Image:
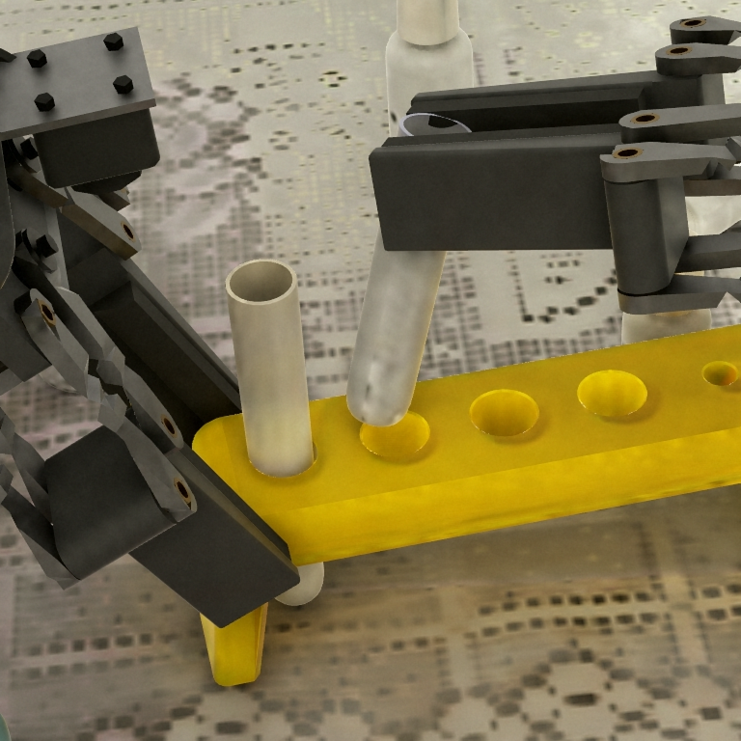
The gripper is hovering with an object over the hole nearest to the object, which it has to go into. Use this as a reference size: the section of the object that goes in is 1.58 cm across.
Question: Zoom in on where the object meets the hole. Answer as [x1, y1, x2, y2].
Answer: [210, 150, 550, 490]
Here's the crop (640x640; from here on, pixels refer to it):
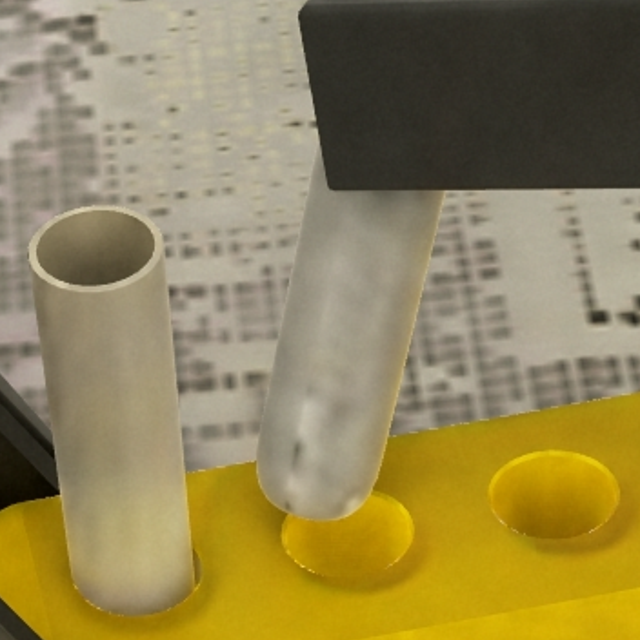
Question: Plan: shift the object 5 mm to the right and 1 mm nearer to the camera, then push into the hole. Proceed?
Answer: Not yet. Swing the object's top 13° to the left and 11° nearer to the camera, pivoting on its leading end. Then make that move, and push it straight in.
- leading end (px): (309, 500)
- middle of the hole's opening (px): (347, 531)
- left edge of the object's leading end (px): (258, 492)
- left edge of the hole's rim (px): (284, 535)
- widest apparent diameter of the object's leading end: 103 px
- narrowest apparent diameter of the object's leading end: 53 px
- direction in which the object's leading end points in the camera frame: [-0.18, 0.85, 0.50]
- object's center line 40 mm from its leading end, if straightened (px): (293, 256)
